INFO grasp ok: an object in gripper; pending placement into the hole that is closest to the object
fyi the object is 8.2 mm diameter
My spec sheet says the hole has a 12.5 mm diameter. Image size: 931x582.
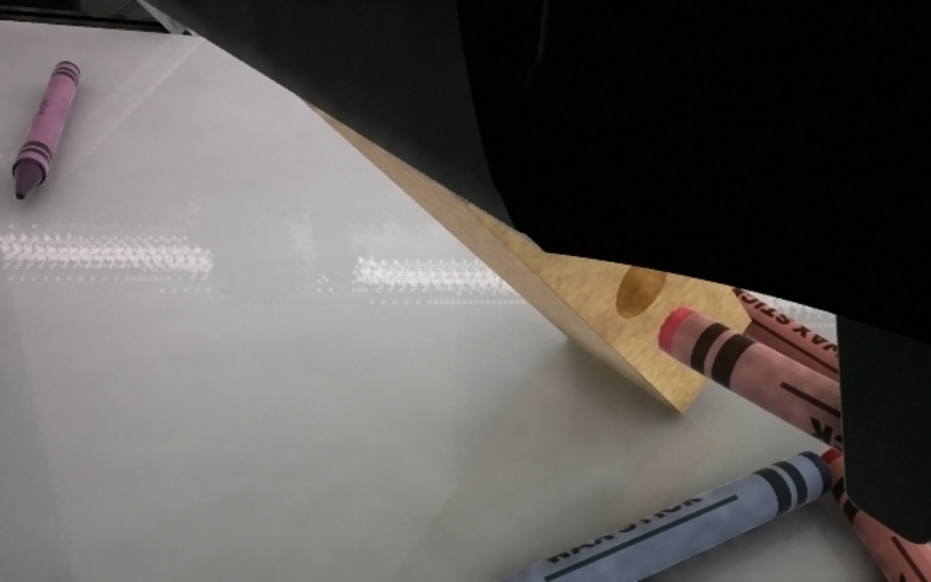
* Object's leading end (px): (672, 328)
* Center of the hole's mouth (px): (643, 284)
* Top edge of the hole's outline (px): (663, 250)
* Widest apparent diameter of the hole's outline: 79 px
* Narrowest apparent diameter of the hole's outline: 40 px
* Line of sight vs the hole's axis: 60°
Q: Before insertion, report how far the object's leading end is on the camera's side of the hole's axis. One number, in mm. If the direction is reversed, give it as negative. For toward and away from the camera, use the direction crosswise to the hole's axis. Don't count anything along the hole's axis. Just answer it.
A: -2.8
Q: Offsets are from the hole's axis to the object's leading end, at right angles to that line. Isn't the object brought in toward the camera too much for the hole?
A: No
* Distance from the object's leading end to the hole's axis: 4.6 mm
